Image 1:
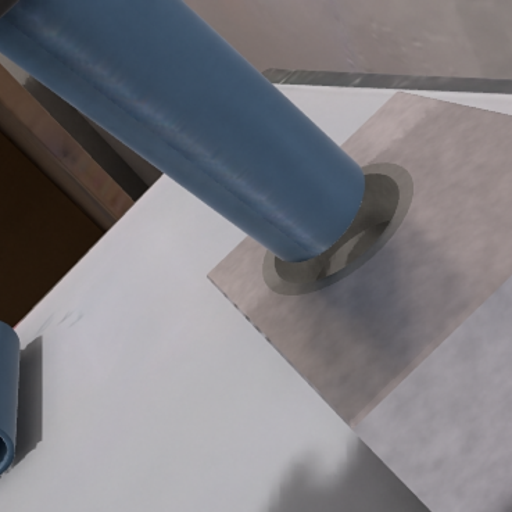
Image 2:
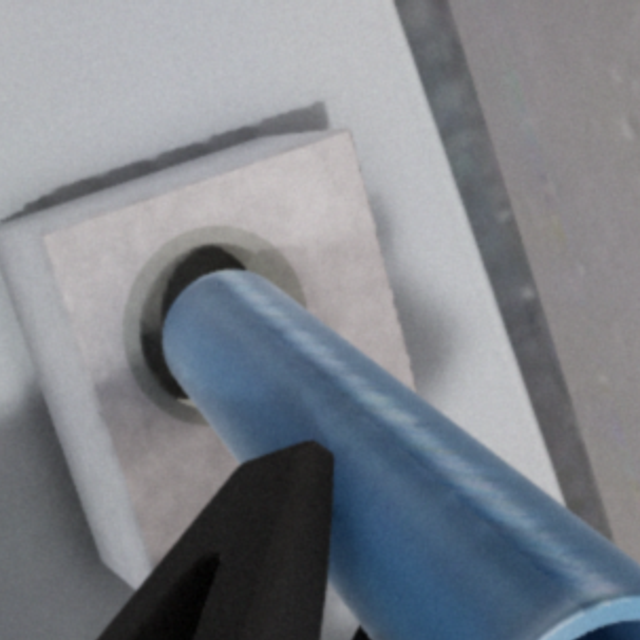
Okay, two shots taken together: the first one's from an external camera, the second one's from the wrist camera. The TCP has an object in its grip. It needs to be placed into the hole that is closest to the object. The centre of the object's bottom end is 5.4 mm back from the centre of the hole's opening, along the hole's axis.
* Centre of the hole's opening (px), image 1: (334, 226)
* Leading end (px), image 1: (316, 210)
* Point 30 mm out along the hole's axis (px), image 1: (235, 102)
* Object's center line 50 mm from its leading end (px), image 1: (94, 26)
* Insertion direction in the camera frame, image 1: [0.59, 0.62, 0.53]
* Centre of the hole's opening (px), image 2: (218, 327)
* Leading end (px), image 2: (228, 336)
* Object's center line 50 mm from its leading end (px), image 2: (332, 440)
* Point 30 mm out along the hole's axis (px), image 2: (300, 346)
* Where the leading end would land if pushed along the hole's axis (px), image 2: (215, 333)
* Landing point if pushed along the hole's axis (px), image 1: (333, 230)
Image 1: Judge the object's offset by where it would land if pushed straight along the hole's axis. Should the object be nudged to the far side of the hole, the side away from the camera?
Yes
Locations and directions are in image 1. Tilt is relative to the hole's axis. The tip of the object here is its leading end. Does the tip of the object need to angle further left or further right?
Further left
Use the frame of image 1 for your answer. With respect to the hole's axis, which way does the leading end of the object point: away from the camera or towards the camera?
Away
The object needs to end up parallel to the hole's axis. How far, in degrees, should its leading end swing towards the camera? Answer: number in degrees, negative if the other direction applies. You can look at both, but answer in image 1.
+8.1
